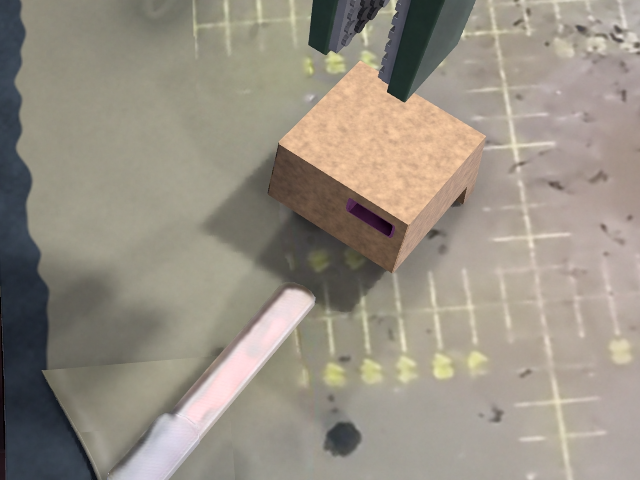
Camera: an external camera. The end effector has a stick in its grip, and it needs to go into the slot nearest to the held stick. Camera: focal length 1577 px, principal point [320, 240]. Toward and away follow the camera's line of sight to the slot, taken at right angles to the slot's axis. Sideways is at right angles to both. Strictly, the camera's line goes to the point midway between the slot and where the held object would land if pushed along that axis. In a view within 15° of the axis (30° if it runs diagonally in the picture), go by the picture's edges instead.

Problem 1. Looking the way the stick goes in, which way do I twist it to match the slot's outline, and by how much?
Clockwise, 9.4°
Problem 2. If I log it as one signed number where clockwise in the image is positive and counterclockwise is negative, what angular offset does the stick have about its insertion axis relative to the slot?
-9.4°
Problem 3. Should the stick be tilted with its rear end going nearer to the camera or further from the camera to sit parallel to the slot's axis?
nearer
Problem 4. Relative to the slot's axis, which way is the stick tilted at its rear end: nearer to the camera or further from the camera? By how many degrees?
further, 2.4 degrees
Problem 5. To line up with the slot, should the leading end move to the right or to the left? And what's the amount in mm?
right, 0.9 mm
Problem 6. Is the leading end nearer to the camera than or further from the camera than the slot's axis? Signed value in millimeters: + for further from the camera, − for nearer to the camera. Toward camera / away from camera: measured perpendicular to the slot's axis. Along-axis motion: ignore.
+10.0
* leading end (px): [303, 287]
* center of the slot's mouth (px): [370, 218]
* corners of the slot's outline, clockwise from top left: [351, 199], [393, 225], [389, 237], [347, 210]
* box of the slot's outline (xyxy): [347, 199, 393, 237]
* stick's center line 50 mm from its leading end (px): [194, 415]
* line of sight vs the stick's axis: 58.4 degrees
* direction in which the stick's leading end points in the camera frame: [0.55, -0.63, 0.55]
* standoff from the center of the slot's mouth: 25.1 mm
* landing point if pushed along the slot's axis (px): [353, 232]
